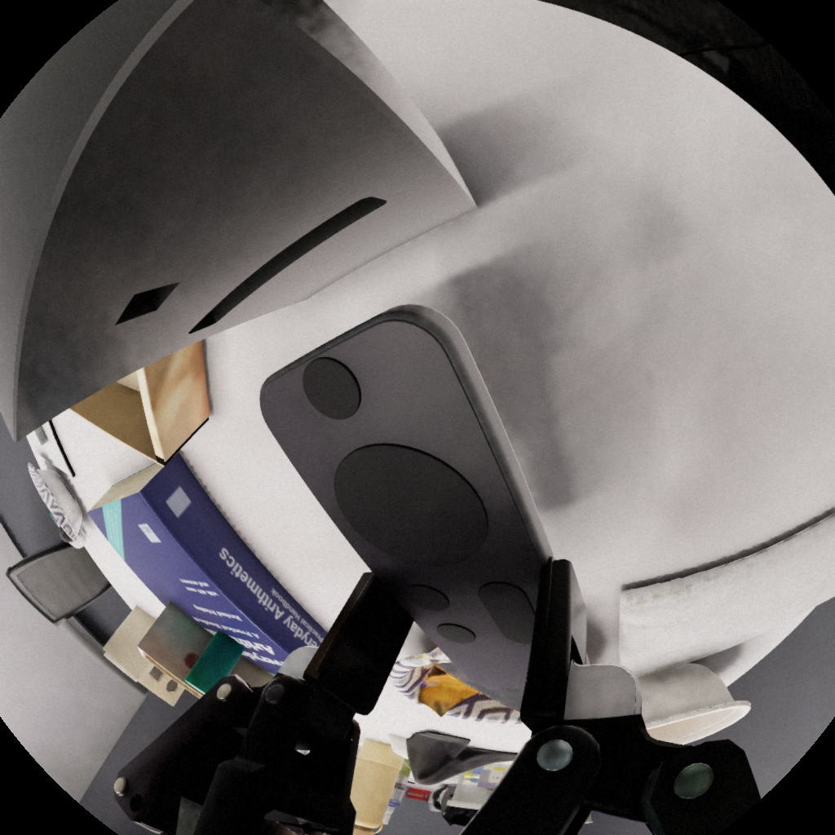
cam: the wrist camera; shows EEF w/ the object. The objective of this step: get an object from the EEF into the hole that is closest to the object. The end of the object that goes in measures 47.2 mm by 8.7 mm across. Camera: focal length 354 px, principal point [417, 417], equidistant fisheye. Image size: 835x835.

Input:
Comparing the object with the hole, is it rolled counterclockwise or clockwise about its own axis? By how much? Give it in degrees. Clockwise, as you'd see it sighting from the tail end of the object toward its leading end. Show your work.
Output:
Across its leading end, its midline runs from [265, 378] to [406, 299]
Matched to the hole, that would run from [259, 382] to [410, 297]
So it's rolled about 6° counterclockwise
Answer: Counterclockwise, 6°
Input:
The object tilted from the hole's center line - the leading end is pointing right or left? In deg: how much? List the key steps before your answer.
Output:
Leading end at [322, 344]
50 mm back along its center line: [439, 540]
If it were straight, that would be at [435, 541]
The difference has a component of 3.7 px right
At about 4.32 px/mm, that's 3.7 / 4.32 = 0.9 mm
Its tail end leans asin(0.9 / 50) = 1° that way, so its leading end points left
Answer: Left, 1°
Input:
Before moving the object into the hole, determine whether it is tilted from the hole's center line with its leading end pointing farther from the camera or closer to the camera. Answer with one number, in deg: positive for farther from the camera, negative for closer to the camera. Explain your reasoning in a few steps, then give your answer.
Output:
Leading end at [322, 344]
50 mm back along its center line: [439, 540]
If it were straight, that would be at [435, 541]
The difference has a component of 1.4 px closer to the camera
At about 2.61 px/mm, that's 1.4 / 2.61 = 0.5 mm
Its tail end leans asin(0.5 / 50) = 1° that way, so its leading end points farther from the camera
Answer: 1
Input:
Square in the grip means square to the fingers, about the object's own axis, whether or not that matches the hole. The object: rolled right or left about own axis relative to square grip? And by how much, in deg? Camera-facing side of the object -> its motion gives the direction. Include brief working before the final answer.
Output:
Across its leading end, its midline runs from [265, 378] to [406, 299]
Square in the fingers, that would run from [263, 379] to [407, 298]
So it's rolled about 2° left
Answer: Left, 2°
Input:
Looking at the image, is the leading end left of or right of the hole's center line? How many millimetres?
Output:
Right, 2.6 mm
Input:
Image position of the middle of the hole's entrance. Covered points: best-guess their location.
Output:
[268, 271]
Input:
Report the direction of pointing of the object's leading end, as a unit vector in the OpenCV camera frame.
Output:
[-0.45, -0.84, -0.31]
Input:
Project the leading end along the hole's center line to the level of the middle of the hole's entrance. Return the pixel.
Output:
[281, 264]
